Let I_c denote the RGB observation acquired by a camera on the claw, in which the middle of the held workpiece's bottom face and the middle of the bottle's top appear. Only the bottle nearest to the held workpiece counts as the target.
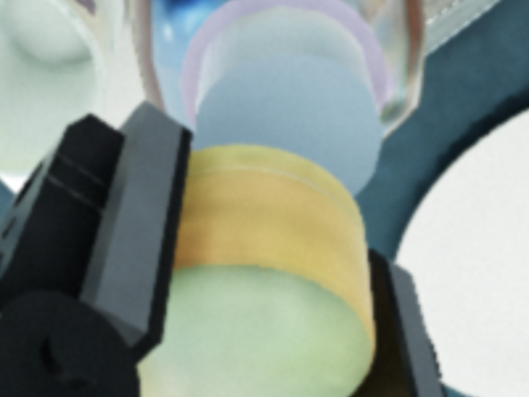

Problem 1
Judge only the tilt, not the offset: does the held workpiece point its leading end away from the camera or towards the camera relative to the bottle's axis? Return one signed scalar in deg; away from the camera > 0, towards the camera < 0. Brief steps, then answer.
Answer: Leading end at (244, 240)
20 mm back along its center line: (236, 356)
If it were straight, that would be at (241, 344)
The difference has a component of 13.5 px away from the camera
At about 6.22 px/mm, that's 13.5 / 6.22 = 2.2 mm
Its tail end leans asin(2.2 / 20) = 6° that way, so its leading end points towards the camera
Answer: -6
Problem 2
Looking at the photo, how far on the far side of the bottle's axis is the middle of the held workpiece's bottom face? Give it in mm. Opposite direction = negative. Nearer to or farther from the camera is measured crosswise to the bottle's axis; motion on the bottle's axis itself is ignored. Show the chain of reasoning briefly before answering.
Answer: Leading end at (244, 240), bottle at (288, 141)
Gap along the axis ≈ 10.3 mm
Pushed straight on, it lands at (245, 199)
Its miss has a component of 57.2 px away from the camera
Scale that way ≈ 6.03 px/mm
Offset = 57.2 / 6.03 = 9.5 mm
Answer: 9.5
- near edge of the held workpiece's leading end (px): (240, 142)
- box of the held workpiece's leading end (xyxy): [126, 143, 363, 319]
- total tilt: 6 degrees
